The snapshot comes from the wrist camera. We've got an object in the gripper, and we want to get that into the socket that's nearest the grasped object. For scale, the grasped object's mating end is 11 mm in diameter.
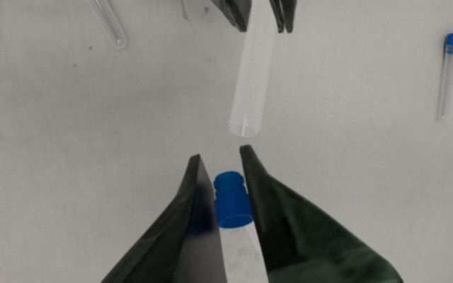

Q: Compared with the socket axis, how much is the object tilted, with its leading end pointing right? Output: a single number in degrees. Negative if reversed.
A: -19
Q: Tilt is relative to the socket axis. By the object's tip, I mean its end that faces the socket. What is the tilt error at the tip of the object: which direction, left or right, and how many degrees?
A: Left, 19°
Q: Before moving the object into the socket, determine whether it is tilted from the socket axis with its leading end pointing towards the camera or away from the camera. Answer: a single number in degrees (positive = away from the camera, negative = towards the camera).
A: 13
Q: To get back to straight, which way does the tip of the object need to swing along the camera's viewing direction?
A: Toward the camera
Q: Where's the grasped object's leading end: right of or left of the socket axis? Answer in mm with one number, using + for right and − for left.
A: -3
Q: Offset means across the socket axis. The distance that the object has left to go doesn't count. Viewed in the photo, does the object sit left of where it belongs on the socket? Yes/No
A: Yes
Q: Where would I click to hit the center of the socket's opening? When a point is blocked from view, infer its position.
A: (243, 131)
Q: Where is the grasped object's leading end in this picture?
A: (227, 177)
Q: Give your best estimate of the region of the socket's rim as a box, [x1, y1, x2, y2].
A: [229, 125, 258, 136]
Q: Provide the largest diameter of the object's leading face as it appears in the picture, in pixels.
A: 31
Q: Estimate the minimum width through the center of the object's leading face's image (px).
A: 13
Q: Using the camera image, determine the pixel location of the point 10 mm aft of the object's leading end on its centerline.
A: (232, 203)
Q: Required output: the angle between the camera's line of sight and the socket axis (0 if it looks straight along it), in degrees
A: 69
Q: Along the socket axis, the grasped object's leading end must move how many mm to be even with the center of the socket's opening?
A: 19 mm
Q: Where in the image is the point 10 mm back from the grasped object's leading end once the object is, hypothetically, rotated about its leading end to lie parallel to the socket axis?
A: (223, 204)
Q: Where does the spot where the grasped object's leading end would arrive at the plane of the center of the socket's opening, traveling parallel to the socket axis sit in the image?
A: (236, 128)
